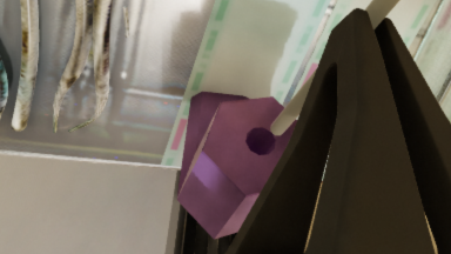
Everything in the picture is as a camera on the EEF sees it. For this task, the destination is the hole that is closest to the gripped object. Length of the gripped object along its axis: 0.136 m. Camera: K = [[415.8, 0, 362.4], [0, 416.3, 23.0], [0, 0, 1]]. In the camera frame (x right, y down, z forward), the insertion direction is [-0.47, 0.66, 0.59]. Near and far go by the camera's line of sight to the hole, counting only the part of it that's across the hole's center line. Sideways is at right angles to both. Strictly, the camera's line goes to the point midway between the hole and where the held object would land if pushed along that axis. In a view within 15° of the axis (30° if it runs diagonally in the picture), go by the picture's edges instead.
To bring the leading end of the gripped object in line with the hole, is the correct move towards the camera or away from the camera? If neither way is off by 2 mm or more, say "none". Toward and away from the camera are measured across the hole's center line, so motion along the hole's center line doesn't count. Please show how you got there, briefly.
Leading end at (276, 129), hole at (260, 140)
Gap along the axis ≈ 4.8 mm
Pushed straight in, it lands at (271, 136)
Its miss has a component of 9.8 px away from the camera
Scale that way ≈ 2.41 px/mm
Offset = 9.8 / 2.41 = 4.1 mm
=> towards
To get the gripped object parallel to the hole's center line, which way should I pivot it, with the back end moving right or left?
left
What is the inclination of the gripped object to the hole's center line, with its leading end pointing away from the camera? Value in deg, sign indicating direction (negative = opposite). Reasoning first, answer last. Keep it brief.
If it were straight, the gripped object would be seen about 36° from end-on
It's seen about 34° from end-on
Its back end leans 36 - 34 = 2° towards the camera, so its leading end points away from the camera
=> 2
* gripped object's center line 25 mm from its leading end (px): (306, 95)
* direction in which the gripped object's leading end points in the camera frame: [-0.51, 0.61, 0.61]
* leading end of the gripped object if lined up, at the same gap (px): (265, 134)
